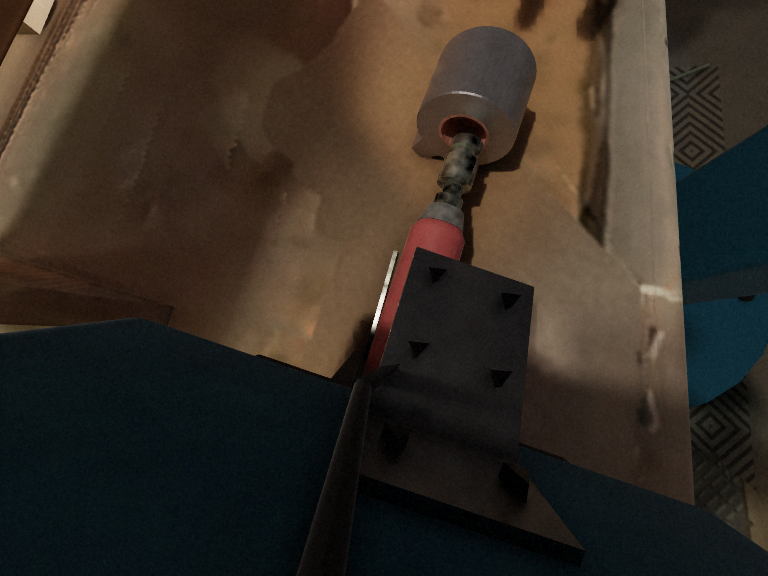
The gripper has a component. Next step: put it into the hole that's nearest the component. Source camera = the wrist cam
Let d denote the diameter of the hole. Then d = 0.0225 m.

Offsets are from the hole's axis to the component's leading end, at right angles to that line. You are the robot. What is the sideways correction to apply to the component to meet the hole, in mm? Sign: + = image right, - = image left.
-3.4 mm
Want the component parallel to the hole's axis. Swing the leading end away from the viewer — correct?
Yes
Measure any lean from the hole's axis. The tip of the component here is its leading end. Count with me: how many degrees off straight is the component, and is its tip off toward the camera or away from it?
3.8 degrees, toward the camera.
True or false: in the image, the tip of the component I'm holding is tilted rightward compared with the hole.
False
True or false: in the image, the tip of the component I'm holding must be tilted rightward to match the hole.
True
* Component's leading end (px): [468, 140]
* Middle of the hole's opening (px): [463, 134]
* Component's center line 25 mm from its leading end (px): [452, 187]
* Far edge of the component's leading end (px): [465, 149]
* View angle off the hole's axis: 53.1 deg
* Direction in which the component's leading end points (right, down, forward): [0.32, -0.95, 0.05]
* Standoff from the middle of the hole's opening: 1.8 mm
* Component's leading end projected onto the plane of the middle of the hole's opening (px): [469, 137]
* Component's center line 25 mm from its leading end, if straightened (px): [452, 185]
